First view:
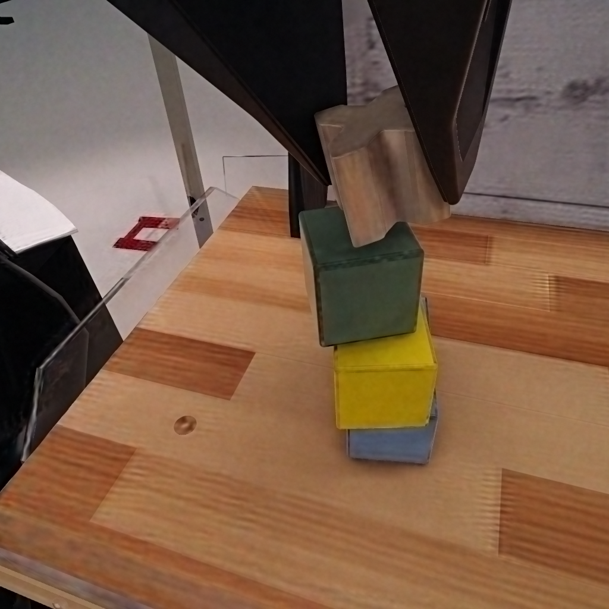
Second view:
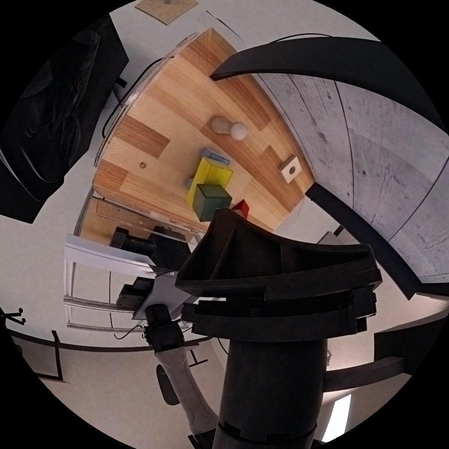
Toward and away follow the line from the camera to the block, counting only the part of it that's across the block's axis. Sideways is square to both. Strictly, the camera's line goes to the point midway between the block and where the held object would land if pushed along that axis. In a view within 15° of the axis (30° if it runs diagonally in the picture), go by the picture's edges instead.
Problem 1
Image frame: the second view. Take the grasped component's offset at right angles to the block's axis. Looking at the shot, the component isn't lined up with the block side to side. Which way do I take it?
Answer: Left

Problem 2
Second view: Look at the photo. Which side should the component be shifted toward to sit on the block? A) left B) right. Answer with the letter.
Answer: A

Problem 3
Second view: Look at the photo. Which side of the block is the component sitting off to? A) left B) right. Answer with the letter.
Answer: B

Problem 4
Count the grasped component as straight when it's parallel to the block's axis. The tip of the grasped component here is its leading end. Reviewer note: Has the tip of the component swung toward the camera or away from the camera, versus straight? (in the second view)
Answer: The tip has swung 7° away from the camera.

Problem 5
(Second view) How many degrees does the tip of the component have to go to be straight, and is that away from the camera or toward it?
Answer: 7°, toward the camera

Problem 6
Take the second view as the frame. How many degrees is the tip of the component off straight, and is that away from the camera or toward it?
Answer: 7°, away from the camera

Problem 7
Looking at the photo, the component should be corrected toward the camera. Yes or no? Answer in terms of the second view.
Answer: Yes

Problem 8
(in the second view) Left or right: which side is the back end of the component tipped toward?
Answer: Left

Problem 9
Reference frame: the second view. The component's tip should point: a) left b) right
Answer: a

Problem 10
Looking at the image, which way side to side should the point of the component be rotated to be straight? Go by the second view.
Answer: Left
